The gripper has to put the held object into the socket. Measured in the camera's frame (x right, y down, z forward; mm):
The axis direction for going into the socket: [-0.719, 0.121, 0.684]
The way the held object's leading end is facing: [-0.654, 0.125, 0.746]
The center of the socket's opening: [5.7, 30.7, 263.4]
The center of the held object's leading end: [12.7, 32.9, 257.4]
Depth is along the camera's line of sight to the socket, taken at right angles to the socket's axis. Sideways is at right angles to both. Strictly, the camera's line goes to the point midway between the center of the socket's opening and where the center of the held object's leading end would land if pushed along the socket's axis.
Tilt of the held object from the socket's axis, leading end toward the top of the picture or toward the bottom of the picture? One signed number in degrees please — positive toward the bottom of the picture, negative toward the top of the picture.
0
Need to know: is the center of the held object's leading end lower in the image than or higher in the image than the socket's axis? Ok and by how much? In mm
3.3 mm lower
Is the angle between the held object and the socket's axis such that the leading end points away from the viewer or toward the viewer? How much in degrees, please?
5 degrees away
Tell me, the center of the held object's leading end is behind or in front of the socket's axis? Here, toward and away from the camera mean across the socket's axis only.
Behind
